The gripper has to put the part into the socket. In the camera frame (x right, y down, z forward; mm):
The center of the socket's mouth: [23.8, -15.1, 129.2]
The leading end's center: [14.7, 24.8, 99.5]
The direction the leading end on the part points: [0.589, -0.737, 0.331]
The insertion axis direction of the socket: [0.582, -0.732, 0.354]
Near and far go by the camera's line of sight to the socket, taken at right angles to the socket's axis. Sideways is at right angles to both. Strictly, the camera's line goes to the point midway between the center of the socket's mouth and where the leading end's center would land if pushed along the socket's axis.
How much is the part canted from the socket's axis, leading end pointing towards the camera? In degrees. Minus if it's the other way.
1
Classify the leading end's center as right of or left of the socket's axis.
Right
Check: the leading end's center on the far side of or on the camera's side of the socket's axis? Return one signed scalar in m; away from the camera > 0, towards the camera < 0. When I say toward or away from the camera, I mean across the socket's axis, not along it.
-0.011
